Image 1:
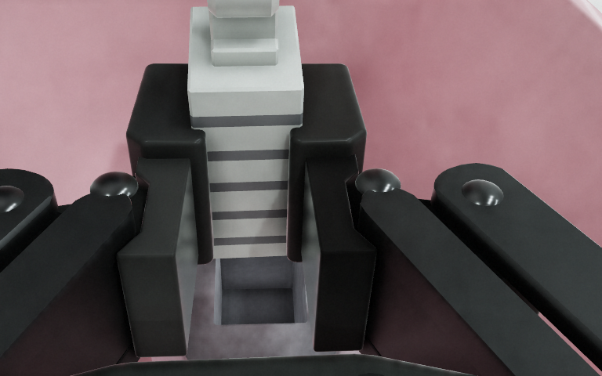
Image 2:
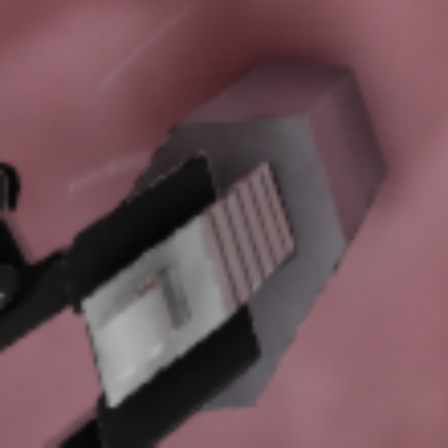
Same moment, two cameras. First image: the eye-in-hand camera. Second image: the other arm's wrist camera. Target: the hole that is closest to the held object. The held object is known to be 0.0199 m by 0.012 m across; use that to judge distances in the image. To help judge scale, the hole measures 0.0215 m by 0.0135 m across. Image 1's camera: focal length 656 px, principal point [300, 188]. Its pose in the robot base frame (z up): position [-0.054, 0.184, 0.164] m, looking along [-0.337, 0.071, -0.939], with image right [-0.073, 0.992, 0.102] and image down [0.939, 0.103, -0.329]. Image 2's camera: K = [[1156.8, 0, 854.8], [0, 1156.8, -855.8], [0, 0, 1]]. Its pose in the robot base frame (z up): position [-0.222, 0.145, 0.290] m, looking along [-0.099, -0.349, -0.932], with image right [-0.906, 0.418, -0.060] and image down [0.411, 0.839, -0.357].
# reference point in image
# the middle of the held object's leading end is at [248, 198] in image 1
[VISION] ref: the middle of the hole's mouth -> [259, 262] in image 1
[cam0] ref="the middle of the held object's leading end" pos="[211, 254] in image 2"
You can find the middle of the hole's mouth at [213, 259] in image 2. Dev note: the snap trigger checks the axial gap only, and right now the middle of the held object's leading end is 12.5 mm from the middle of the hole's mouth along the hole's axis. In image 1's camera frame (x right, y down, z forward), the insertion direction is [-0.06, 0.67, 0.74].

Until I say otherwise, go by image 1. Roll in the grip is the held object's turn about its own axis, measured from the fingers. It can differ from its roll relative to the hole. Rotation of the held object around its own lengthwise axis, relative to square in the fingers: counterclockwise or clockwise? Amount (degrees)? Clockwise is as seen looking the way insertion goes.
1 degree counterclockwise
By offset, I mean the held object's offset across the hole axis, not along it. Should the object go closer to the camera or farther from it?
Closer
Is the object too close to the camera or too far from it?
Too far
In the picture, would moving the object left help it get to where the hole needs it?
No
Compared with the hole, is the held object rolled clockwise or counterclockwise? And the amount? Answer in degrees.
1 degree counterclockwise
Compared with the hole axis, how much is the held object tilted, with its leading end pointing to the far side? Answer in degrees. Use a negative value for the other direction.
4
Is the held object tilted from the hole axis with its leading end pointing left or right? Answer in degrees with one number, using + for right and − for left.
1
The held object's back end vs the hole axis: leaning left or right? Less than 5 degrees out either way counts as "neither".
neither
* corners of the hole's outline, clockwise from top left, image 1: [217, 209], [299, 209], [307, 322], [213, 325]
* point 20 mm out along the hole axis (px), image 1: [261, 174]
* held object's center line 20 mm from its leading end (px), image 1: [245, 97]
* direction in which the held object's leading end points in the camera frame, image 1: [-0.05, 0.61, 0.79]
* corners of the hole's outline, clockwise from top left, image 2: [124, 263], [272, 161], [300, 254], [150, 365]
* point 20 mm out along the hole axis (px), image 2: [188, 291]
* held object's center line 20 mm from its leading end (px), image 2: [172, 292]
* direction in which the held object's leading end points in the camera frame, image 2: [-0.20, 0.53, 0.83]
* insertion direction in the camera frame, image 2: [-0.26, 0.54, 0.80]
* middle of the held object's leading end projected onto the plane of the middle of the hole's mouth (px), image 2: [226, 236]
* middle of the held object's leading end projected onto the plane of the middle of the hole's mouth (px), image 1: [248, 251]
